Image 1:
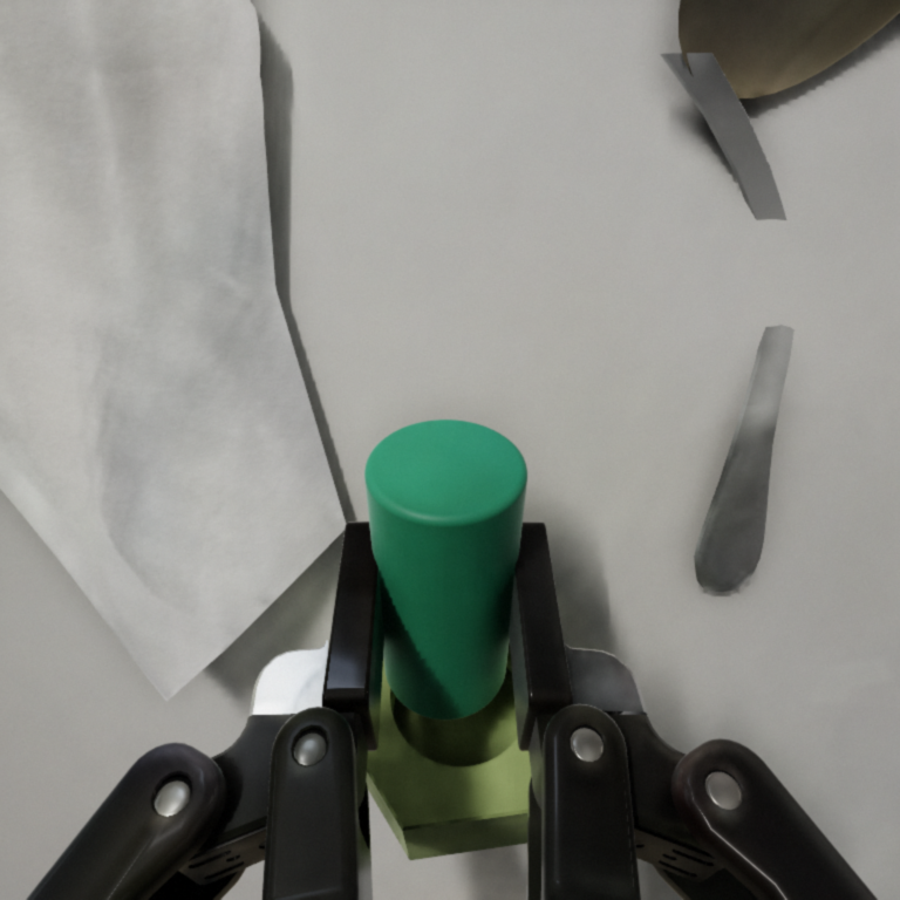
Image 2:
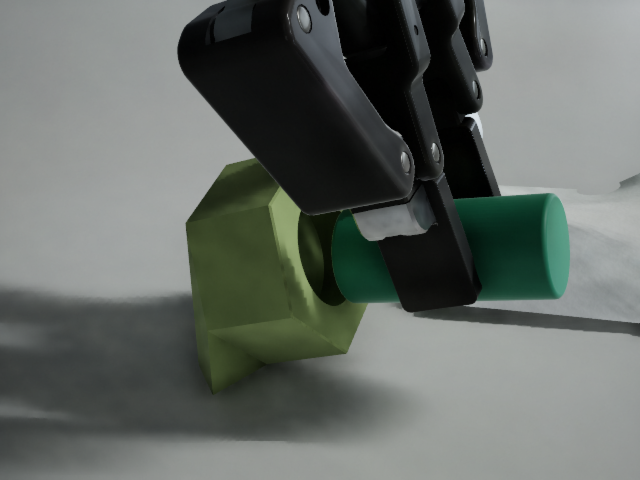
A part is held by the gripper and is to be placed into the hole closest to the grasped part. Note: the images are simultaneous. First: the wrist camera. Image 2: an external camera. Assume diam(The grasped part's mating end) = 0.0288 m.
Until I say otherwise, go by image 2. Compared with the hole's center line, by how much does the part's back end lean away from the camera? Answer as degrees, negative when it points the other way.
2
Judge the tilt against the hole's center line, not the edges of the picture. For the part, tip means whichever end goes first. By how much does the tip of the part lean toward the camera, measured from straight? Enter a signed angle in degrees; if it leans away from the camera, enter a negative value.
2°
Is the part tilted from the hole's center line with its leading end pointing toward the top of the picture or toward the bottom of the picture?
Up
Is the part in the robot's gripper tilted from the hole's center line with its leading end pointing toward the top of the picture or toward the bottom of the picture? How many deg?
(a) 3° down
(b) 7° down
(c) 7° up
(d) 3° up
c
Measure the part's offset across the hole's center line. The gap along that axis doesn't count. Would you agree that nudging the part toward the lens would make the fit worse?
No
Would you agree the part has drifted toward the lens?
No
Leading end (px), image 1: [445, 663]
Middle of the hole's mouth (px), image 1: [459, 691]
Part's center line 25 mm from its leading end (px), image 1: [445, 596]
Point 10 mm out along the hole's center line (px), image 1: [460, 672]
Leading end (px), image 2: [350, 254]
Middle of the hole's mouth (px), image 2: [327, 249]
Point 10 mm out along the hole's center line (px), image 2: [357, 244]
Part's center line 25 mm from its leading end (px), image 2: [430, 251]
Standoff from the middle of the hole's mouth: 4.8 mm
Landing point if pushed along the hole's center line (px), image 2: [336, 257]
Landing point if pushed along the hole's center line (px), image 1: [445, 672]
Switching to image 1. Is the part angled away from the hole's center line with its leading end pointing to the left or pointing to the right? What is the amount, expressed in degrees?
1° left
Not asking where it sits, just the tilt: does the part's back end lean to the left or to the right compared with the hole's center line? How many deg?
1° right
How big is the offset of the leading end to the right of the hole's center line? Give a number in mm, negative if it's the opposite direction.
-3.4
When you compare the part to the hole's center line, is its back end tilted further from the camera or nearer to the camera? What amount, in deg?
7° further
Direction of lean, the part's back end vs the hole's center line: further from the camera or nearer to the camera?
Further
